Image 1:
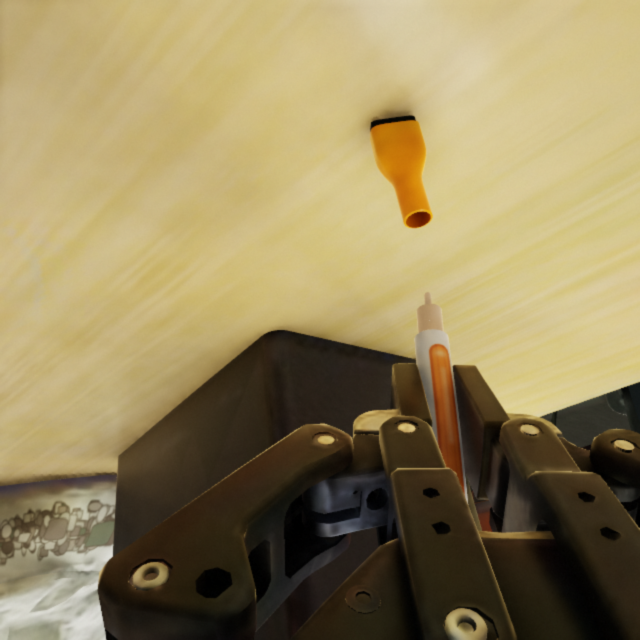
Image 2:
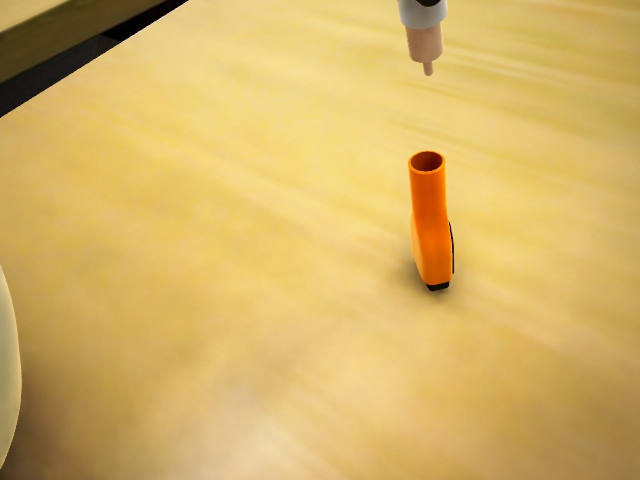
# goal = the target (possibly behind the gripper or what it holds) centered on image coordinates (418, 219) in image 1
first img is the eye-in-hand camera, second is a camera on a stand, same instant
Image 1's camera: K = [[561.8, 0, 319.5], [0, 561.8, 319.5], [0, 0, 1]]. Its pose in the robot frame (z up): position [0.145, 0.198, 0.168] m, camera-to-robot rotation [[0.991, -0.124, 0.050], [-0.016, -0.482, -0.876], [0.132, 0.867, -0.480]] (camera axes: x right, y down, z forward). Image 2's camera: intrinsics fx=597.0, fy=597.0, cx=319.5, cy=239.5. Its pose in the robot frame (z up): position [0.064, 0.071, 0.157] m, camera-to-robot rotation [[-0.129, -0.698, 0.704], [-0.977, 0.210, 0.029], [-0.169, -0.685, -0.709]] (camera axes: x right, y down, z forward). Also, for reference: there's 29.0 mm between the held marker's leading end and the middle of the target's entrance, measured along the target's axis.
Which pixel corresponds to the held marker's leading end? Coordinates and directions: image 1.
(427, 292)
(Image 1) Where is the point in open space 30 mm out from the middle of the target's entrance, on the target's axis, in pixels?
(438, 292)
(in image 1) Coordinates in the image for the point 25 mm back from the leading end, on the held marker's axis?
(433, 358)
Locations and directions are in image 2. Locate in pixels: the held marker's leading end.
(429, 75)
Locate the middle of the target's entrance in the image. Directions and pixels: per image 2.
(426, 161)
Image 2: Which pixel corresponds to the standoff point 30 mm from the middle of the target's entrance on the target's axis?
(421, 65)
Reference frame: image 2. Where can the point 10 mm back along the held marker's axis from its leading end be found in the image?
(424, 41)
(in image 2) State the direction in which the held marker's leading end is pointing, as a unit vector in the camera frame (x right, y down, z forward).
[0.25, 0.53, 0.81]
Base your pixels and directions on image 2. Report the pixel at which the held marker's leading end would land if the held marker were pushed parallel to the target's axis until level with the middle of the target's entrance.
(433, 167)
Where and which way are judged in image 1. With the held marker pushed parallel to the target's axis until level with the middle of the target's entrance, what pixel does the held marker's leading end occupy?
(408, 222)
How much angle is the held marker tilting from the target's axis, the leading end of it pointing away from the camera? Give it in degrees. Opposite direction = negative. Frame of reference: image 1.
8.8
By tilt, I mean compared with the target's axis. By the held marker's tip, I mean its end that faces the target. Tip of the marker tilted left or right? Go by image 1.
Right
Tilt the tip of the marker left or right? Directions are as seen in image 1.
Left
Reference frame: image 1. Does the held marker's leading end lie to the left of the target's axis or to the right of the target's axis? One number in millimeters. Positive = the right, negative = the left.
-3
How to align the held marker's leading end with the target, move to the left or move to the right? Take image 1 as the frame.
Right
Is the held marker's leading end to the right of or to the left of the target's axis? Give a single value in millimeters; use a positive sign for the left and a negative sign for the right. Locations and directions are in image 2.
-2
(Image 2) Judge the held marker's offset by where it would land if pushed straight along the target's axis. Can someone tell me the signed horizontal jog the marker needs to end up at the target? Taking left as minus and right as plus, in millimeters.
-2 mm
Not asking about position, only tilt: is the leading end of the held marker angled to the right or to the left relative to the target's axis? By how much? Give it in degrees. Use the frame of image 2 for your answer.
3.9° right
